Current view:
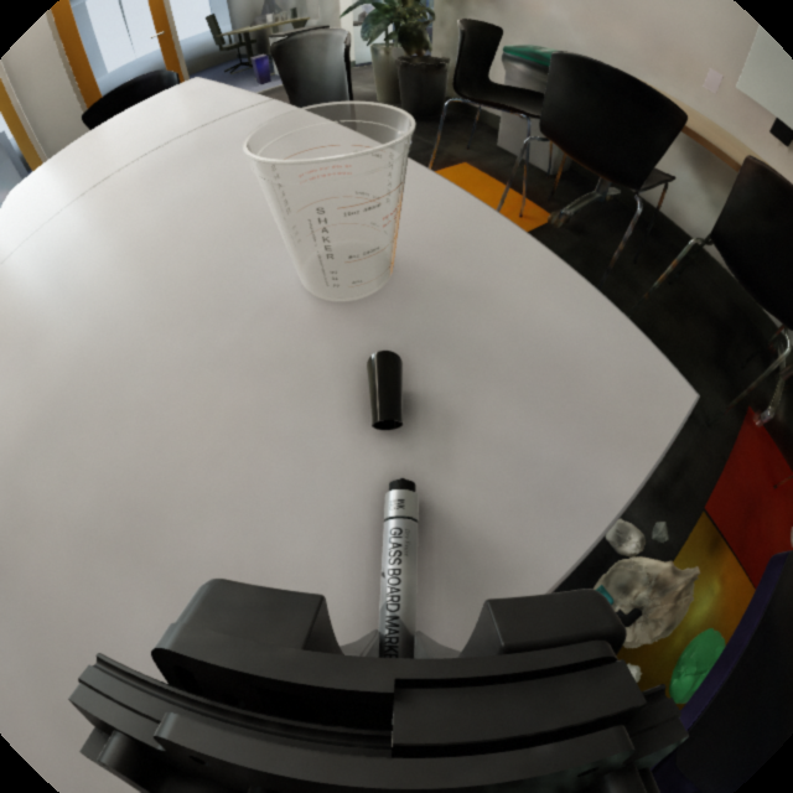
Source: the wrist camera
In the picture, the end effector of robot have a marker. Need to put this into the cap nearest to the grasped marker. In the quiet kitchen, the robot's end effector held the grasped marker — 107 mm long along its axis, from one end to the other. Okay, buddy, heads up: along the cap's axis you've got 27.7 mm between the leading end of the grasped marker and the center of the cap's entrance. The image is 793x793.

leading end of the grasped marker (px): [402, 478]
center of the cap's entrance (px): [387, 425]
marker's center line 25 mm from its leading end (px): [401, 525]
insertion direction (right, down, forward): [-0.06, -0.91, 0.41]
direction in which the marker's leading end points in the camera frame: [0.04, -0.78, 0.62]
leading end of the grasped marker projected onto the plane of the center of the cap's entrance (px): [399, 426]
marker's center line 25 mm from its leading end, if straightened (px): [405, 527]
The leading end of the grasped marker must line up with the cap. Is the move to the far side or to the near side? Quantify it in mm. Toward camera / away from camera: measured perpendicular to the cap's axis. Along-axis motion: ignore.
2.4 mm to the near side
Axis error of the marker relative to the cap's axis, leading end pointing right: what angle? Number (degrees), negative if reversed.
5
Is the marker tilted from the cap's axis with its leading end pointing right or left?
right
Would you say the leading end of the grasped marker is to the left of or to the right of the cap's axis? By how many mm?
6.2 mm right
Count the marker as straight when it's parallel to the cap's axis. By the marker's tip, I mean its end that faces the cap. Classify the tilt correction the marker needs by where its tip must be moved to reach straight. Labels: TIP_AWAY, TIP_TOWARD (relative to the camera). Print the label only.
TIP_TOWARD
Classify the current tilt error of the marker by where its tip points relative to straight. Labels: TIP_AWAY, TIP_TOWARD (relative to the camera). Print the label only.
TIP_AWAY
